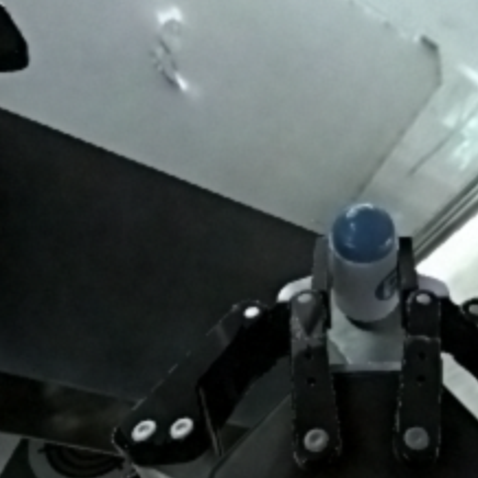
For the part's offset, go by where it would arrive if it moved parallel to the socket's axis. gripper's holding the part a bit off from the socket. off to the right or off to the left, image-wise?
to the left
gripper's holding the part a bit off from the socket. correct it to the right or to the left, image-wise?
to the right
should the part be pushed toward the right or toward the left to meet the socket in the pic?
toward the right
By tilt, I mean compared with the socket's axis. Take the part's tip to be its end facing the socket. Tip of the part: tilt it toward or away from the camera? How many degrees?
Toward, 6°
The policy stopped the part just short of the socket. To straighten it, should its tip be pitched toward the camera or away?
Its tip should be pitched toward the camera.
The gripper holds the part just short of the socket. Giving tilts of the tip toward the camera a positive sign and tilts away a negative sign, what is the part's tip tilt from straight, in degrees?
-6°
